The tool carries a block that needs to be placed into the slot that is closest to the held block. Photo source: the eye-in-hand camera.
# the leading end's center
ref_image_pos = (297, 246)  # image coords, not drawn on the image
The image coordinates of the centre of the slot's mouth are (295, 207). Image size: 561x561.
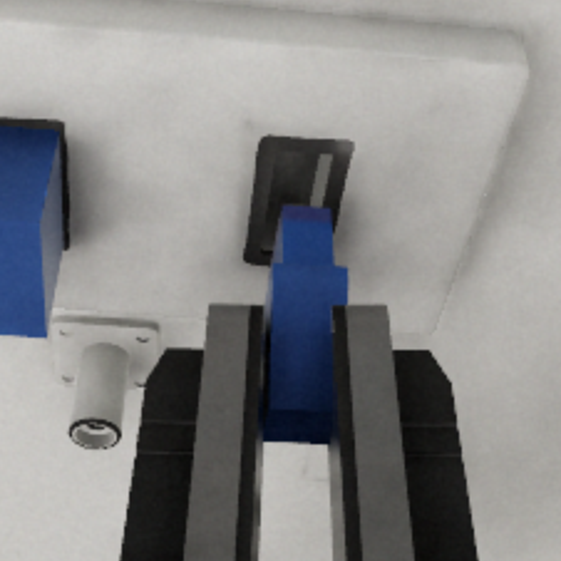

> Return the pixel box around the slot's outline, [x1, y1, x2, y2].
[258, 149, 334, 258]

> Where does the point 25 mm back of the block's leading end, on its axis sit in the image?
(300, 415)

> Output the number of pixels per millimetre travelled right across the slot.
7.5

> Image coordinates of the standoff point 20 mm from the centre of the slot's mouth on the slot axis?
(298, 323)

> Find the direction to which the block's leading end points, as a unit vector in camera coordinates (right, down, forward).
[0.02, -0.83, 0.56]

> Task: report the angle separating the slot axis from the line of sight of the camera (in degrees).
44°

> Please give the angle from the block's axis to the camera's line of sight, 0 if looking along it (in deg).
56°

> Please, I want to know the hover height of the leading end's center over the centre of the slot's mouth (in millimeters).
2 mm

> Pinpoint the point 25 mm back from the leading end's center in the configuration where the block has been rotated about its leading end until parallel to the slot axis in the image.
(302, 397)

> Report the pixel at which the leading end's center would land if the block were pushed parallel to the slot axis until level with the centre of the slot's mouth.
(297, 237)

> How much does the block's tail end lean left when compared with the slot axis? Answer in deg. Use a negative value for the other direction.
1

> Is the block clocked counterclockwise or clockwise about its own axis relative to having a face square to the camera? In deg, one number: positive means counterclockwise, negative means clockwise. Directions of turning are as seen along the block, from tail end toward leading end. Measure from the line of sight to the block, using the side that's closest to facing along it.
-8

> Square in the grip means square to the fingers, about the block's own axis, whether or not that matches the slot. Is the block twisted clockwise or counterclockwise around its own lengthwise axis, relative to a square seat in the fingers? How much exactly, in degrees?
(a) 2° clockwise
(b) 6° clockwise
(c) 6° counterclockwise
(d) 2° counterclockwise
b

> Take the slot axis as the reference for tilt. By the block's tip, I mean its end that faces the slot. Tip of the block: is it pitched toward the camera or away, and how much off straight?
Toward, 10°

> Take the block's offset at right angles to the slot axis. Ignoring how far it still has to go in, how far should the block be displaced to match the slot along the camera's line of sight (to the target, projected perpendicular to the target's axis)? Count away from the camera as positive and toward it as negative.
-6 mm

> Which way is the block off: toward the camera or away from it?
Away from the camera, 6 mm.

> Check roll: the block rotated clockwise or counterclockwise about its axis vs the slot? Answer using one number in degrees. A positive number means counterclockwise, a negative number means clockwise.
1
